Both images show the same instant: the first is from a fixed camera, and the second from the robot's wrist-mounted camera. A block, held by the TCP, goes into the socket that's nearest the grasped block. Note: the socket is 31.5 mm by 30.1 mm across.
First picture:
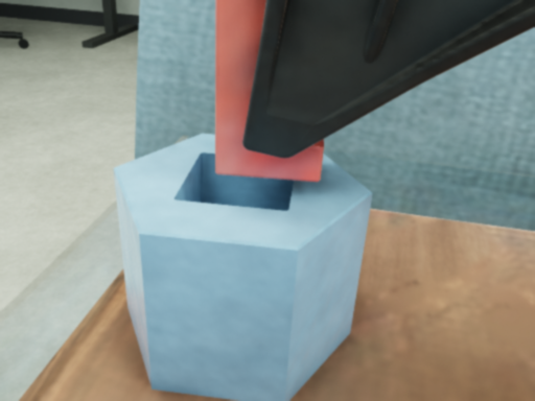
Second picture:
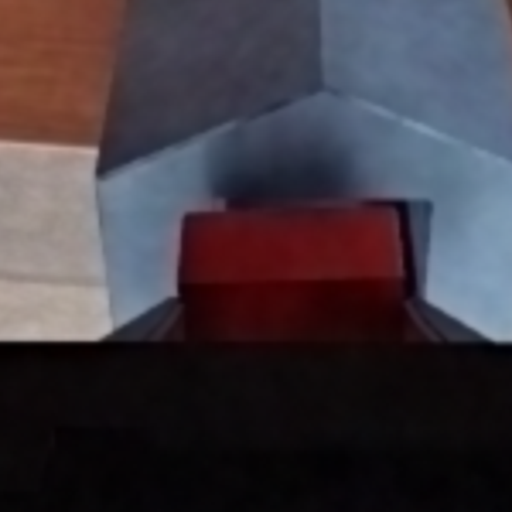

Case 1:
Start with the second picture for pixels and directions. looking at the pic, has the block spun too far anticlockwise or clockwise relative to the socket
anticlockwise
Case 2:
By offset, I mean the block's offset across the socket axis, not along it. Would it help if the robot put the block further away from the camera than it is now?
Yes
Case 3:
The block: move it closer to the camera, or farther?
Farther
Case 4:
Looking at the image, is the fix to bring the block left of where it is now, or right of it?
The fix is to bring it right.
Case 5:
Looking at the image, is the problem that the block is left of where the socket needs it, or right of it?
It's left of it.
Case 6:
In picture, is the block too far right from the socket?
No
